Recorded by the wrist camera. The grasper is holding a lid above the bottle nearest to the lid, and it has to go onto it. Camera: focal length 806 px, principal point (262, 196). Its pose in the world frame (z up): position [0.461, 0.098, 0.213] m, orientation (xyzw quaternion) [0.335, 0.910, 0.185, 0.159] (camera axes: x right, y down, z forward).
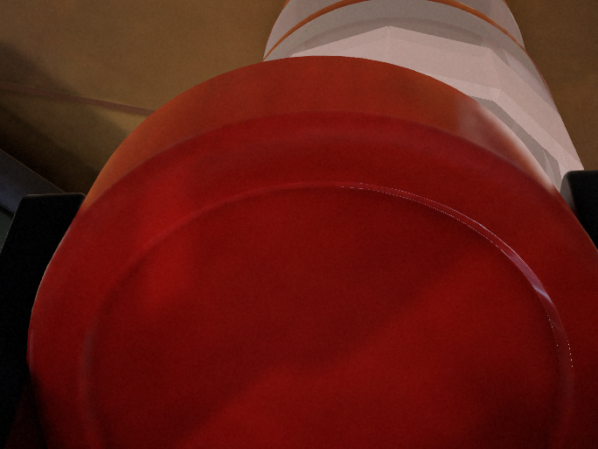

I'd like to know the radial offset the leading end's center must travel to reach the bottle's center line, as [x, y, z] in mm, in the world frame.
[-5.5, 5.0, 0.0]
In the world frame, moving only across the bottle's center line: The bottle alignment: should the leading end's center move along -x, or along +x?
-x
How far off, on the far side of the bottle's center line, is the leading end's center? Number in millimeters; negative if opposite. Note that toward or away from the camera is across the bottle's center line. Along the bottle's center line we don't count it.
0
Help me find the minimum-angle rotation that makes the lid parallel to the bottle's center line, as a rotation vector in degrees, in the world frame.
[3, 7, 0]
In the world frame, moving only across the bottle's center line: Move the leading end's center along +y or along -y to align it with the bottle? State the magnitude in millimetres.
+y, 5 mm
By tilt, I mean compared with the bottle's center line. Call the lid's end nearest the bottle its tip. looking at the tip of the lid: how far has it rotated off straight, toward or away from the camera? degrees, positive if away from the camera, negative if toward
+3°
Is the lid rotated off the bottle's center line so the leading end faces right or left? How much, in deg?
Left, 7°
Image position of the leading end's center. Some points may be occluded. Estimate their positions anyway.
(316, 294)
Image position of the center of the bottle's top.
(387, 260)
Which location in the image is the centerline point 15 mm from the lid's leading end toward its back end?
(318, 376)
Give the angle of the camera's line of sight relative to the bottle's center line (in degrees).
31°
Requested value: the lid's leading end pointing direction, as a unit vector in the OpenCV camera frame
[0.05, -0.41, 0.91]
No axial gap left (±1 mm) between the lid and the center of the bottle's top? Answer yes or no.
No
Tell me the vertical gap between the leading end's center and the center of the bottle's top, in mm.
9 mm
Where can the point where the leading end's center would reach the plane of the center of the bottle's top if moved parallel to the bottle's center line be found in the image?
(324, 255)
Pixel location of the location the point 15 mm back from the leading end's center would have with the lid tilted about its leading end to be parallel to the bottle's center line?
(299, 381)
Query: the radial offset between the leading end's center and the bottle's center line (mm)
7 mm
